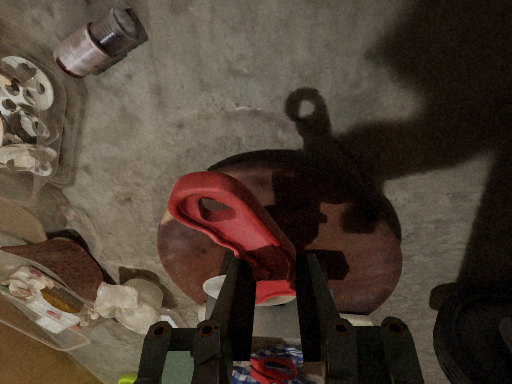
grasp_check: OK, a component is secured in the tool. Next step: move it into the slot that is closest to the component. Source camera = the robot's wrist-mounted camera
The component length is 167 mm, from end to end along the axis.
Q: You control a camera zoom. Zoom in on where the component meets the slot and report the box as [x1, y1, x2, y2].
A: [110, 94, 400, 384]
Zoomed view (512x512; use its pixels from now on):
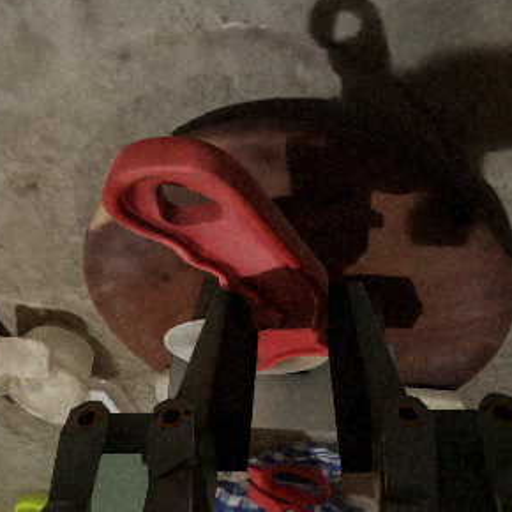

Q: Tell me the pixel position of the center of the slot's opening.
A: (251, 370)

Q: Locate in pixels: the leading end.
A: (253, 373)

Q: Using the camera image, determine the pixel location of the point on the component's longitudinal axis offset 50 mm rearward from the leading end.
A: (242, 339)

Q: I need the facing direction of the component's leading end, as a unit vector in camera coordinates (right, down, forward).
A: [0.08, 0.61, 0.79]

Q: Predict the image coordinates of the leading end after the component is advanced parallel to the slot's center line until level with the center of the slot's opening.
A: (254, 373)

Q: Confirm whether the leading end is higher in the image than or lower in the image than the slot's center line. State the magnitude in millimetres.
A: lower, 1.6 mm

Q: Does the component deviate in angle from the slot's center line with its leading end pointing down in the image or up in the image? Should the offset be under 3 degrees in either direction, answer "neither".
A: down
